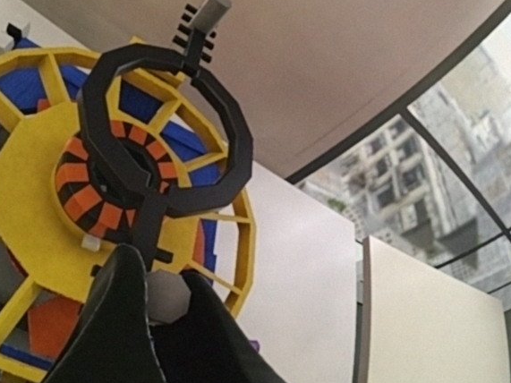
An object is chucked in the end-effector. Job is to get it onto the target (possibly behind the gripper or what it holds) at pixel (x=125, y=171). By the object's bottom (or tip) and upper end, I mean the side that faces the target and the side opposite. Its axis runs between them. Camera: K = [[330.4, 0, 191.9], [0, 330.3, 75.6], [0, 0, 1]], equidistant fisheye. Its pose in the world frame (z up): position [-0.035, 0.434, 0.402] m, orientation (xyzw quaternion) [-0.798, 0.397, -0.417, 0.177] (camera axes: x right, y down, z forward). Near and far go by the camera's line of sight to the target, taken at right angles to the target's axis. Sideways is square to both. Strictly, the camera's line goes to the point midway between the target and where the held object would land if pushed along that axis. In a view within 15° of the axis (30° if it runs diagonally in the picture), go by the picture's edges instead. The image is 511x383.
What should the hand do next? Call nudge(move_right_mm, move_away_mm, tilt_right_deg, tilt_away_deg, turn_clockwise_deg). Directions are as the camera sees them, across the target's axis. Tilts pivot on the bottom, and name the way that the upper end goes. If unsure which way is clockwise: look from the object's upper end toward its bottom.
nudge(-0.4, -14.4, 0, 0, 0)
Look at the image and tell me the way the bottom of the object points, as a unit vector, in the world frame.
[0.01, 0.01, -1.00]
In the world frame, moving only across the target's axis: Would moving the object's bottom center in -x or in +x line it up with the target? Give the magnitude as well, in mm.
-x, 14.2 mm
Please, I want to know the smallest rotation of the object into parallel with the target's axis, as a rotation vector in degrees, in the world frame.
[0, 0, 0]
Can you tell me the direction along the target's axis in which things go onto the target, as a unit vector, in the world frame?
[0.00, 0.00, -1.00]
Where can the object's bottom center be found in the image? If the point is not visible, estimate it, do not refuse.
[169, 126]
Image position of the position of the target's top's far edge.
[157, 138]
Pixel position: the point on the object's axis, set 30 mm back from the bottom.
[205, 87]
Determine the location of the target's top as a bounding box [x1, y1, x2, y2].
[66, 119, 179, 231]
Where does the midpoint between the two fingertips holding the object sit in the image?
[145, 276]
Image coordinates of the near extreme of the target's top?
[86, 212]
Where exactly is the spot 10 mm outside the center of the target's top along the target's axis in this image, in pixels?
[133, 163]
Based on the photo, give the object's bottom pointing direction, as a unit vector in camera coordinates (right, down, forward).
[-0.53, 0.61, 0.59]
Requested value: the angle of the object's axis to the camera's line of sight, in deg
44°
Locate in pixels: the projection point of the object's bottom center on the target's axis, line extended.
[152, 143]
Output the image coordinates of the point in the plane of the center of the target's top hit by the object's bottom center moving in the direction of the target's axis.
[141, 155]
